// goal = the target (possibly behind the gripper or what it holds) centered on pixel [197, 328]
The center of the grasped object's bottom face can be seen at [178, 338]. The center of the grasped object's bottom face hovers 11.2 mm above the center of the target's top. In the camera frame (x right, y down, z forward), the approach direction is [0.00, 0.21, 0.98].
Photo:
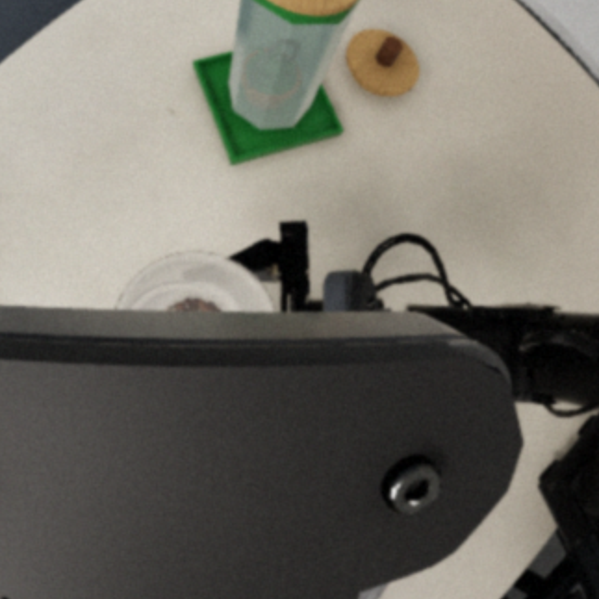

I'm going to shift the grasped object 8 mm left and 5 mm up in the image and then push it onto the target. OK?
Not yet. That move goes the wrong way. Tilt the grasped object's top 4° left and 9° up in the image, pivoting on its leading end. Shift the grasped object 8 mm right and 5 mm up in the image. Then slide it straight on.
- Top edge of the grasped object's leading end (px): [178, 280]
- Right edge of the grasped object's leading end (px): [235, 338]
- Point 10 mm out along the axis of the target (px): [198, 327]
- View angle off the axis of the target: 3°
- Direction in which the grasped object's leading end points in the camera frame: [-0.06, 0.06, 1.00]
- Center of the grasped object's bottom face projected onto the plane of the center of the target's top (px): [178, 339]
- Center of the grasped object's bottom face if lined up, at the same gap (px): [198, 327]
